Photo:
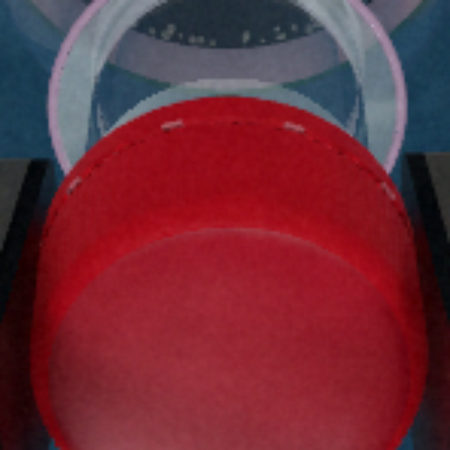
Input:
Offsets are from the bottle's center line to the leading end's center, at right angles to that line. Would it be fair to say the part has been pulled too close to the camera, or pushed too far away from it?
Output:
pushed
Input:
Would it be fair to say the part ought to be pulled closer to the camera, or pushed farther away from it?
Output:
pulled
